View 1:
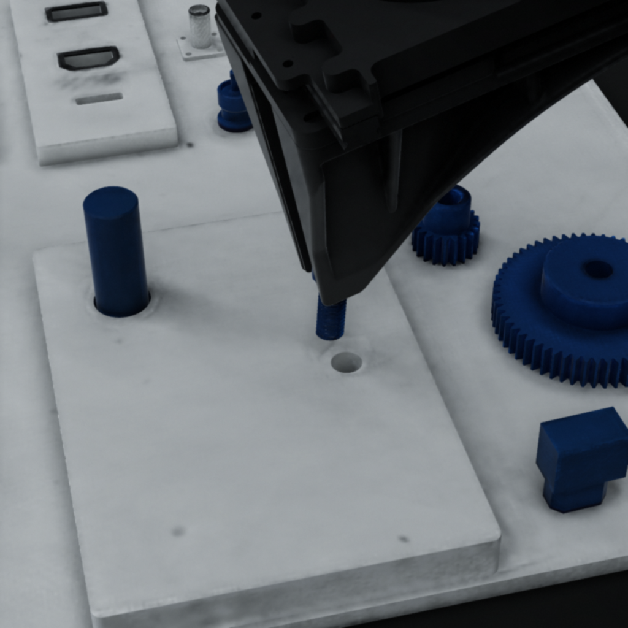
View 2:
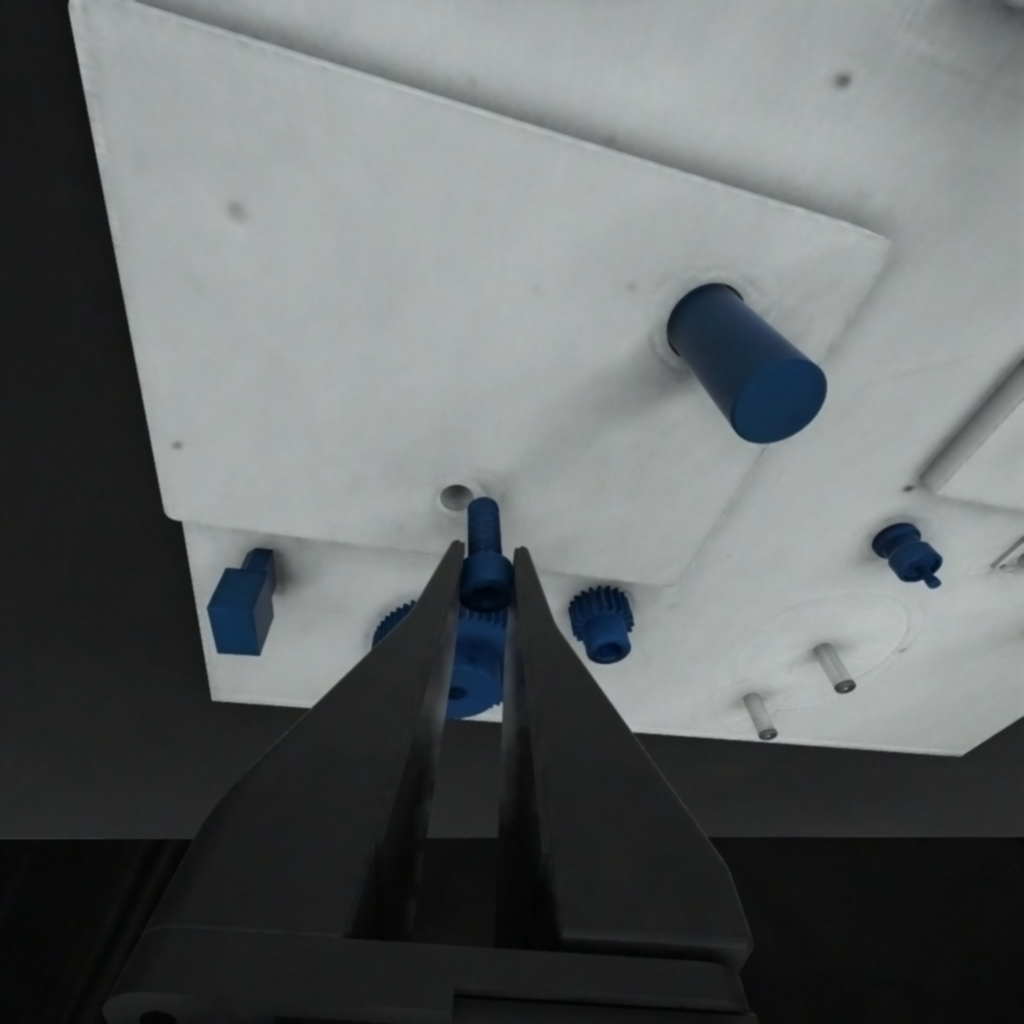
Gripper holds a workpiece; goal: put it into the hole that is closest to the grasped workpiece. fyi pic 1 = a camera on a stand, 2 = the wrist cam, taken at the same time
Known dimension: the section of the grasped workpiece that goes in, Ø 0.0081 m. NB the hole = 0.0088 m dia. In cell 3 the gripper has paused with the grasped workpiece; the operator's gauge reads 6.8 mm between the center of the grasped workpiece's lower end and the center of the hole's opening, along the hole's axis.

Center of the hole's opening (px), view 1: (346, 362)
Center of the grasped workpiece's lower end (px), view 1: (329, 332)
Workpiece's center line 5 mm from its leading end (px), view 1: (330, 318)
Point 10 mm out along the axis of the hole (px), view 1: (346, 336)
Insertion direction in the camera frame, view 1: [0.01, 0.76, 0.65]
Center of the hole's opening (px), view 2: (457, 498)
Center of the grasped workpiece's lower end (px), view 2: (483, 508)
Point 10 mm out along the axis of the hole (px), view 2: (456, 522)
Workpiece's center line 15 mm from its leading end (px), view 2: (485, 552)
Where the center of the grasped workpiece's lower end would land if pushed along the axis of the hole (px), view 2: (482, 492)
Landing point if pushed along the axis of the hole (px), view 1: (329, 349)
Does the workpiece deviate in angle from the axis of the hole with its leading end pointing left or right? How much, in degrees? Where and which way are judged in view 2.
0°
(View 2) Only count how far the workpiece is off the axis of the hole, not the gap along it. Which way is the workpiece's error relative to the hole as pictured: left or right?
Right
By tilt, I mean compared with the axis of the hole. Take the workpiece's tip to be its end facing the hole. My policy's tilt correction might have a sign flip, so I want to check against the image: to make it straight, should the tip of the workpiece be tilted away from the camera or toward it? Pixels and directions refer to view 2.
The tip should be tilted away from the camera.
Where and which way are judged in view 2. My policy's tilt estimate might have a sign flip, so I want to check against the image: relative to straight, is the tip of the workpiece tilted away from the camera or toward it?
The tip is tilted toward the camera.
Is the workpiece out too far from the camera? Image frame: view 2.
No
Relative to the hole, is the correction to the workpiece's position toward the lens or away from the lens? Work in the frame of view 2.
Away from the lens
